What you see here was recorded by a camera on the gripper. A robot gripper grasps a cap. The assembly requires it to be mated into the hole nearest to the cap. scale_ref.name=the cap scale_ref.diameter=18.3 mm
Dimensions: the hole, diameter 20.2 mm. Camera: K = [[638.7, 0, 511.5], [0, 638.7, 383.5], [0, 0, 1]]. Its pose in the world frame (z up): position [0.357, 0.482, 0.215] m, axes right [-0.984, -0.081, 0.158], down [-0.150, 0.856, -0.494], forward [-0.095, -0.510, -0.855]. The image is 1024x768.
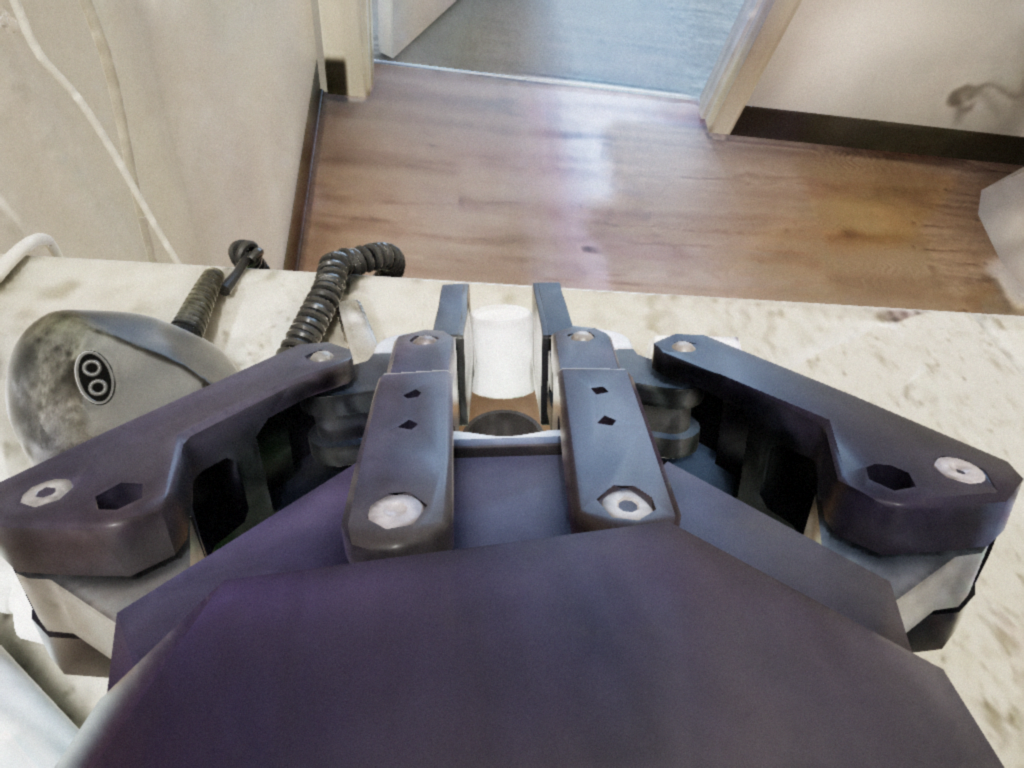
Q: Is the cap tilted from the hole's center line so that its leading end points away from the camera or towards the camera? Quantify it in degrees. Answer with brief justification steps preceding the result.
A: Leading end at [503, 385]
10 mm back along its center line: [502, 349]
If it were straight, that would be at [502, 354]
The difference has a component of 6.5 px away from the camera
At about 2.39 px/mm, that's 6.5 / 2.39 = 2.7 mm
Its tail end leans asin(2.7 / 10) = 16° that way, so its leading end points towards the camera
So: 16 degrees towards

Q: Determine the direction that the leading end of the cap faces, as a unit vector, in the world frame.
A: [-0.19, 0.58, -0.79]

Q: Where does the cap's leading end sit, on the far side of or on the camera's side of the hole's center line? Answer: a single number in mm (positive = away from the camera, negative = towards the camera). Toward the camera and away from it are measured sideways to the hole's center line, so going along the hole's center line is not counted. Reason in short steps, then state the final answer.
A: Leading end at [503, 385], hole at [503, 437]
Gap along the axis ≈ 18.1 mm
Pushed straight in, it lands at [504, 436]
Its miss has a component of 0.4 px away from the camera
Scale that way ≈ 2.54 px/mm
Offset = 0.4 / 2.54 = 0.2 mm
So: +0.2

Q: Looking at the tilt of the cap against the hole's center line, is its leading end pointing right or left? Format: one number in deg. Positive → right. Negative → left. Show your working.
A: Leading end at [503, 385]
10 mm back along its center line: [502, 349]
If it were straight, that would be at [502, 354]
The difference has a component of 0.2 px left
At about 4.03 px/mm, that's 0.2 / 4.03 = 0.0 mm
Its tail end leans asin(0.0 / 10) = 0° that way
So: 0

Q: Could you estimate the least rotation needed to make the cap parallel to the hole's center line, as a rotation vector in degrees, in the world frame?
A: [-16, -2, 2]

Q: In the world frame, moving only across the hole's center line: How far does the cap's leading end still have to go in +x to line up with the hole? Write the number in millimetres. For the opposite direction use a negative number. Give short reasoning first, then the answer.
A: Move right ≈ -0.3 mm, along [-0.98, -0.11, 0.16]
Move away from the camera ≈ -0.2 mm, along [0.05, -0.93, -0.35]
x: -0.3 × -0.98 + -0.2 × 0.05 = 0.3 mm
So: +0.3

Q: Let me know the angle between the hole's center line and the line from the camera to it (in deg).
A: 46

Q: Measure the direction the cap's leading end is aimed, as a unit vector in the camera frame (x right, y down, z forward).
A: [0.02, 0.92, 0.40]

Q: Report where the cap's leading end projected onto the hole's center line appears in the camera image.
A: [502, 386]
